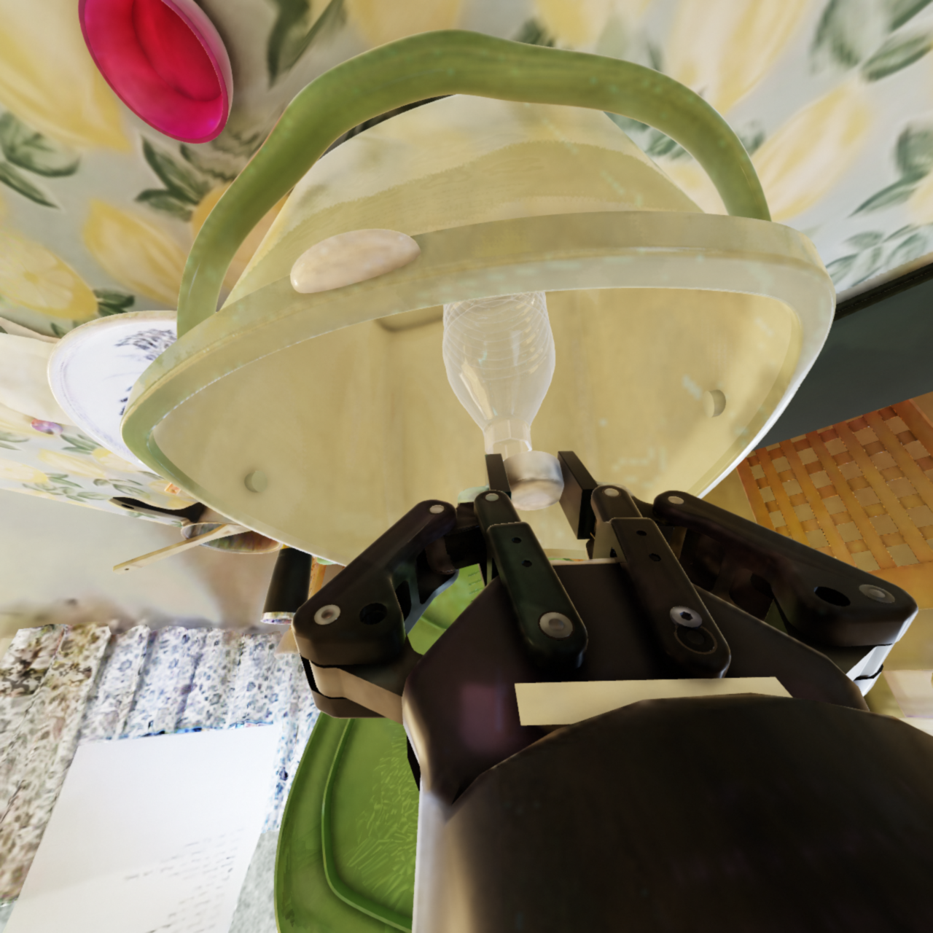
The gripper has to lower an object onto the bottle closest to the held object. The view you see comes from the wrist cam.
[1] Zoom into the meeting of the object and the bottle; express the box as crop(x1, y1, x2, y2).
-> crop(460, 390, 610, 540)
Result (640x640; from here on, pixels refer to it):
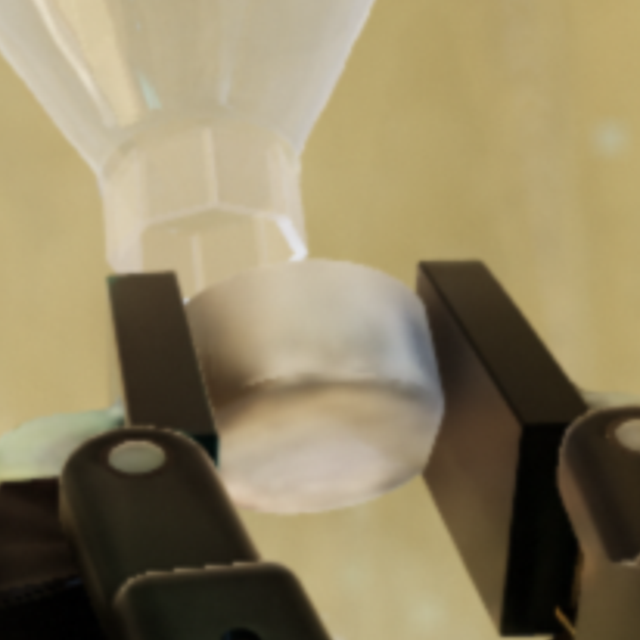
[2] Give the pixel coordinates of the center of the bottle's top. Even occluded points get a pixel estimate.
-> x=207, y=257
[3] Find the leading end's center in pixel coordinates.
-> x=292, y=335
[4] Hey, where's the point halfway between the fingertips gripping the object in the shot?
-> x=291, y=349
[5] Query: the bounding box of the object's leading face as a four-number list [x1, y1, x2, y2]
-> [159, 253, 428, 407]
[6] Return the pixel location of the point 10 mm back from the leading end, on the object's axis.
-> x=304, y=416
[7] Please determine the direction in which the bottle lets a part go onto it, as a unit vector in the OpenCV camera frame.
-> [-0.03, -0.87, 0.49]
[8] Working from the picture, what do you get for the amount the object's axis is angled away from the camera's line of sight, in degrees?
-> 56 degrees
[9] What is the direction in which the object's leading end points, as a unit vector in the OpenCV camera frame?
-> [-0.03, -0.81, 0.58]
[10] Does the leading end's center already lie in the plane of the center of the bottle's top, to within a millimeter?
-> no
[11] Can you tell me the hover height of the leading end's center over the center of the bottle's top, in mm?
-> 16.6 mm
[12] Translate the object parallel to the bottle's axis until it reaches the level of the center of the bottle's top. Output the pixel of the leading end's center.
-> x=276, y=204
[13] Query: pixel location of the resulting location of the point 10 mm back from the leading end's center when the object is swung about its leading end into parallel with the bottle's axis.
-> x=303, y=421
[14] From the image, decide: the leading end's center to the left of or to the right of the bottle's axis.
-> right
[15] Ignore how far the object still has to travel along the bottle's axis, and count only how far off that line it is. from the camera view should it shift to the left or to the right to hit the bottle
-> to the left
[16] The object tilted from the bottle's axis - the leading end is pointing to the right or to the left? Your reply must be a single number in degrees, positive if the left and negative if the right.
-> +1
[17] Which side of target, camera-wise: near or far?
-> Near.
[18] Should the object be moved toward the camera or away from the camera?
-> away from the camera
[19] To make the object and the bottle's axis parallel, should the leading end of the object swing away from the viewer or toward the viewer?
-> toward
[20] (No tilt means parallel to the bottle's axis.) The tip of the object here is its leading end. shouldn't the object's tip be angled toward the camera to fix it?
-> yes
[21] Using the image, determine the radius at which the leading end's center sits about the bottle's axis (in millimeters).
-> 12.6 mm
